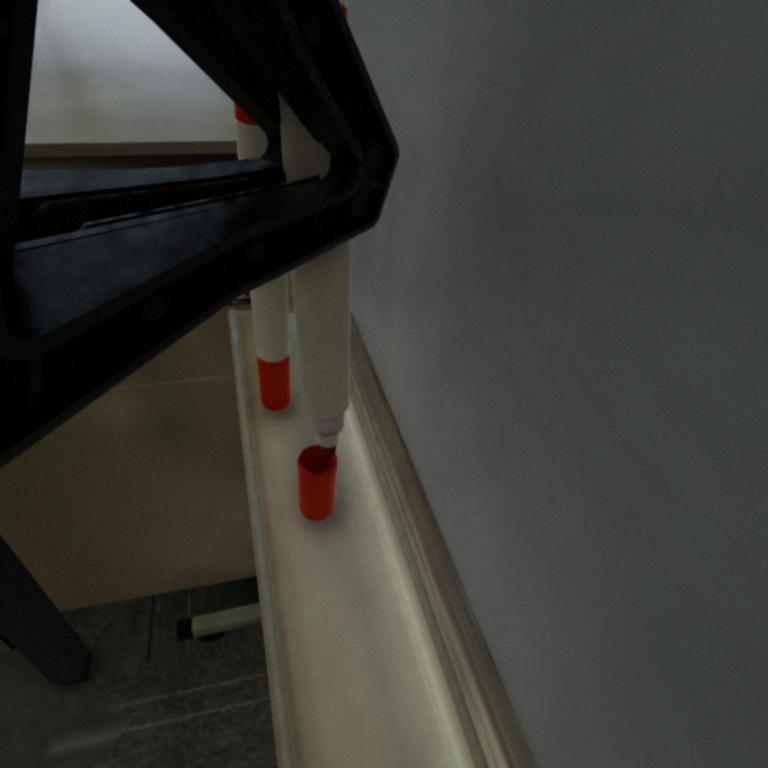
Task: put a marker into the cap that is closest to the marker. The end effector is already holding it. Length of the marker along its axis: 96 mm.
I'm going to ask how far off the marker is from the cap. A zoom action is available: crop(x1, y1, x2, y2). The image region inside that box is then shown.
crop(220, 330, 400, 510)
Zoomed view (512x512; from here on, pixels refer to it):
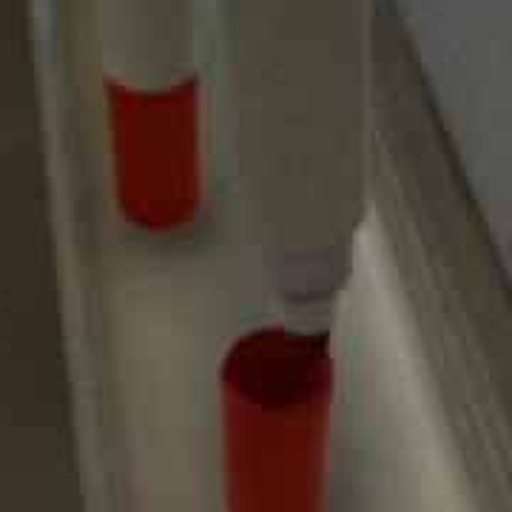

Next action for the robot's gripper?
Move the marker 3.0 mm left and 3.1 mm away from the camera. Then guide it straight in.

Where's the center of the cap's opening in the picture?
x=276, y=368

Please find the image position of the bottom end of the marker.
x=309, y=367

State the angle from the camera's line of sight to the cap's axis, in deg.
40°

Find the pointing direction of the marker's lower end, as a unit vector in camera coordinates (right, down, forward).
[-0.04, 0.74, 0.67]

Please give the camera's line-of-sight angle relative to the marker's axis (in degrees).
40°

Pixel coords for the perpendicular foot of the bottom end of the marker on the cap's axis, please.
x=276, y=342

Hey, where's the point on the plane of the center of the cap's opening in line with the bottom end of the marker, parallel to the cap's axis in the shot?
x=309, y=393
